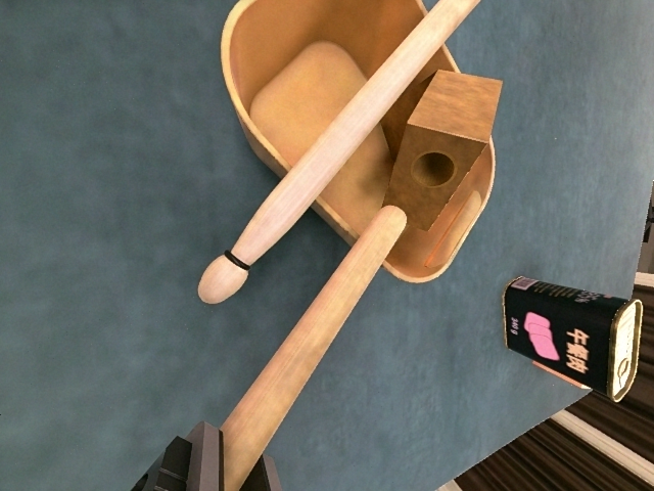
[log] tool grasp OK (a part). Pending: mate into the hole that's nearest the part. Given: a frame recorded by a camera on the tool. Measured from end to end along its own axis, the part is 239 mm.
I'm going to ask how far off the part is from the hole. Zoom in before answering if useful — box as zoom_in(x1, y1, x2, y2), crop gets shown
zoom_in(320, 120, 510, 310)
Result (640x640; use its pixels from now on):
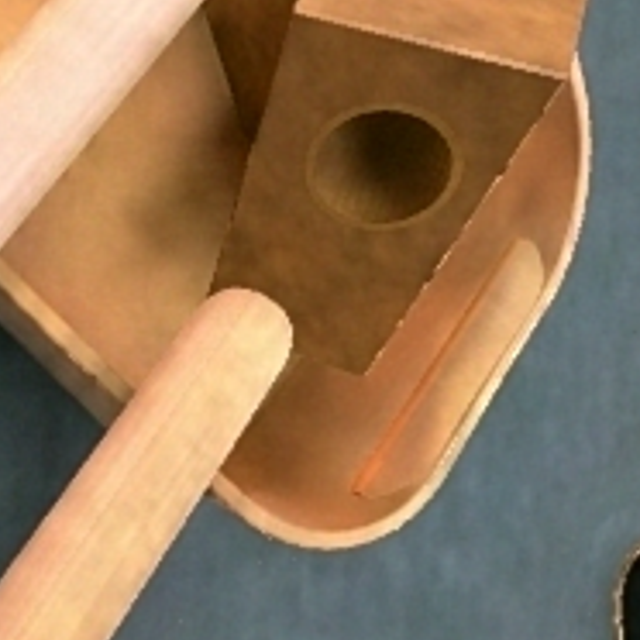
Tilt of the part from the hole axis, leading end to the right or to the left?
right
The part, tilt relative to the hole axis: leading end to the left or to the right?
right
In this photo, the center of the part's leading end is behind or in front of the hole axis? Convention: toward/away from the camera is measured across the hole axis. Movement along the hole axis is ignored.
behind
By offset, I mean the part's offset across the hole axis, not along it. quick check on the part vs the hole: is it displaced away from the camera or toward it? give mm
away from the camera, 21 mm
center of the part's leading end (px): [252, 317]
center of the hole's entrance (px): [379, 170]
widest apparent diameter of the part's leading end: 90 px
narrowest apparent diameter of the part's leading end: 61 px
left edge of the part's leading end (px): [212, 299]
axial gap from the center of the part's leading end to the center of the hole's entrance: 13 mm
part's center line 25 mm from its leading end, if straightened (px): [195, 441]
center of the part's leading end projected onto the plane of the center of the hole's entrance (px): [278, 262]
